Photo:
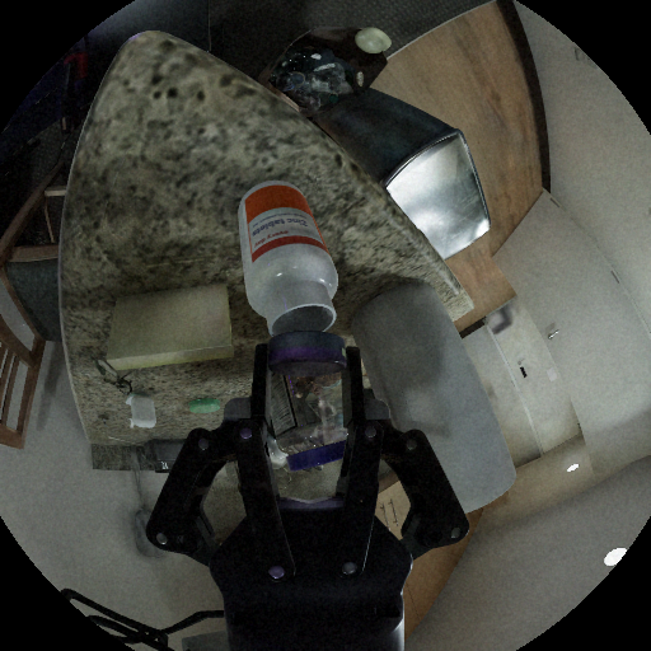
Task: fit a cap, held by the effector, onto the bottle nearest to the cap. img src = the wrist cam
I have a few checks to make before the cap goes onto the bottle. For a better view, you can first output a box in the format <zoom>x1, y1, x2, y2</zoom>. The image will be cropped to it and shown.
<zoom>250, 300, 380, 430</zoom>
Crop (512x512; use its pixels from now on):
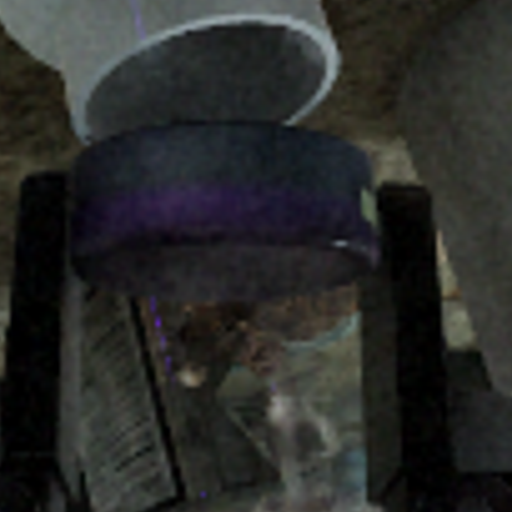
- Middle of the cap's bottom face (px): [221, 172]
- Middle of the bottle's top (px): [207, 96]
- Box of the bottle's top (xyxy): [73, 13, 340, 164]
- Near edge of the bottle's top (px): [187, 22]
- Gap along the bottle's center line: 5.8 mm
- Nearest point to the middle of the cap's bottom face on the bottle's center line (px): [218, 137]
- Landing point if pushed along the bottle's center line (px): [211, 133]

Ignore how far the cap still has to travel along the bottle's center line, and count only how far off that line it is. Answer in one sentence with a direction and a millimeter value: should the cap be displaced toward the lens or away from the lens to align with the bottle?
It should be displaced 9.8 mm toward the lens.

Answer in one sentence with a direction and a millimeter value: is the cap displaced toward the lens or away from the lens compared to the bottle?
It is displaced 9.8 mm away from the lens.

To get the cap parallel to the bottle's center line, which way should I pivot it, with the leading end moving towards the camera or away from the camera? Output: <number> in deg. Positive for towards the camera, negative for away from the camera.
-7

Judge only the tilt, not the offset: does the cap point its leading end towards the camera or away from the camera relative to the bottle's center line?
Towards

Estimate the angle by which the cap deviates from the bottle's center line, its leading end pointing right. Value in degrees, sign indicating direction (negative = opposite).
14

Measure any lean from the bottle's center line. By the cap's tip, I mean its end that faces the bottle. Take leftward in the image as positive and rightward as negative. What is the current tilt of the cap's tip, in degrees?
-14°
